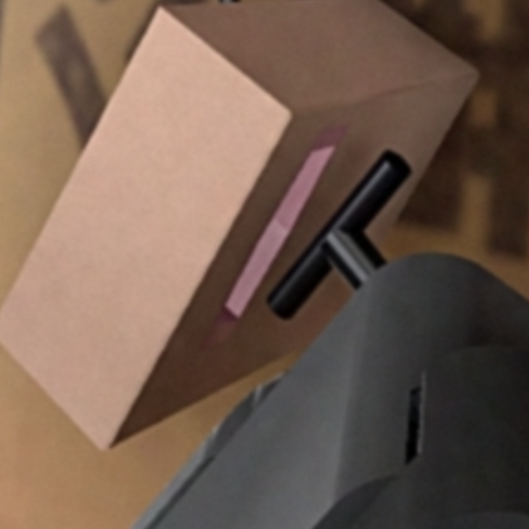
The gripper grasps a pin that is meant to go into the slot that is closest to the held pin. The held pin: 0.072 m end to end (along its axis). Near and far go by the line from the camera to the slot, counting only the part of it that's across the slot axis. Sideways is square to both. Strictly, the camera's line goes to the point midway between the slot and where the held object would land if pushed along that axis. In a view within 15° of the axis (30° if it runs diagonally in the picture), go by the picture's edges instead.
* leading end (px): [327, 222]
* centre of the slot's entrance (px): [274, 237]
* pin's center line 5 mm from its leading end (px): [349, 250]
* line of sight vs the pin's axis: 73°
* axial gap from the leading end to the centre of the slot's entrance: 0.6 cm
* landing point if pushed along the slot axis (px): [296, 195]
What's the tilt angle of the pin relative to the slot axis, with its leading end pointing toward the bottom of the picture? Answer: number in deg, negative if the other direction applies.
-10
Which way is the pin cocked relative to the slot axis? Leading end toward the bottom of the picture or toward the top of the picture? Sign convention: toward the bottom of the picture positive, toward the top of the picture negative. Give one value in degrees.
-10
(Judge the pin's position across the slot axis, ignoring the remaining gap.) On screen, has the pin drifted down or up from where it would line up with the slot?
Up
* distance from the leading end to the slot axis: 0.7 cm
